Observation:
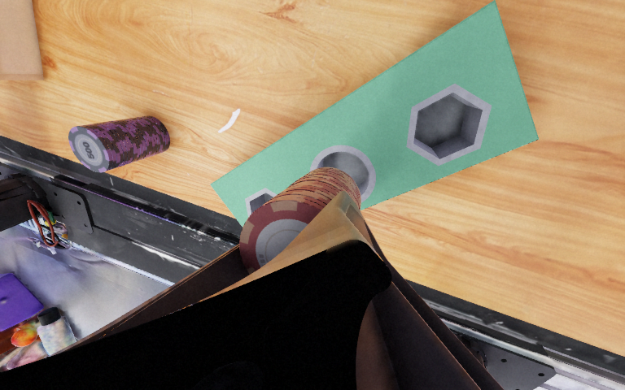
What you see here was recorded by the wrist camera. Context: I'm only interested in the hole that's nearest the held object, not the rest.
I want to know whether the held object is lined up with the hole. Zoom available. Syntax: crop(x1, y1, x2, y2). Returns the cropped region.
crop(260, 120, 410, 270)
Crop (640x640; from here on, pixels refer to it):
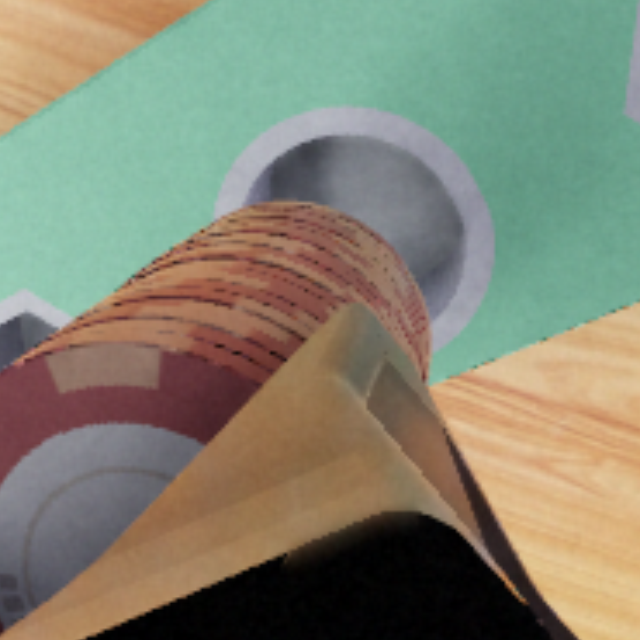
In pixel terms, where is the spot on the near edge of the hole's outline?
(391, 142)
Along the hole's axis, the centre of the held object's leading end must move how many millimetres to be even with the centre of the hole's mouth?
40.8 mm
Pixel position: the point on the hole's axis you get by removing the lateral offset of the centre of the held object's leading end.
(307, 354)
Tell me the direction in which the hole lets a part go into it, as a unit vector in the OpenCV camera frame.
[0.25, -0.43, 0.87]
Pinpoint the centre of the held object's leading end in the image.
(289, 340)
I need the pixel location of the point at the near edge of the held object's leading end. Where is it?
(342, 211)
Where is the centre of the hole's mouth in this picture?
(348, 247)
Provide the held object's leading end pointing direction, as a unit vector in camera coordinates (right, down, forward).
[0.24, -0.27, 0.93]
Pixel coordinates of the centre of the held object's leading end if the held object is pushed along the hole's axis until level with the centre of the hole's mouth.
(333, 236)
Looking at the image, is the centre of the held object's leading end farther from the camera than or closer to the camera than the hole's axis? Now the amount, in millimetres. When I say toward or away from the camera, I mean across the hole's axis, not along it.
0.9 mm closer
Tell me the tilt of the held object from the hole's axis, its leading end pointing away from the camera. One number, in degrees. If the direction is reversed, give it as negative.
+10
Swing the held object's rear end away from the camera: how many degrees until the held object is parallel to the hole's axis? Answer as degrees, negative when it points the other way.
+10
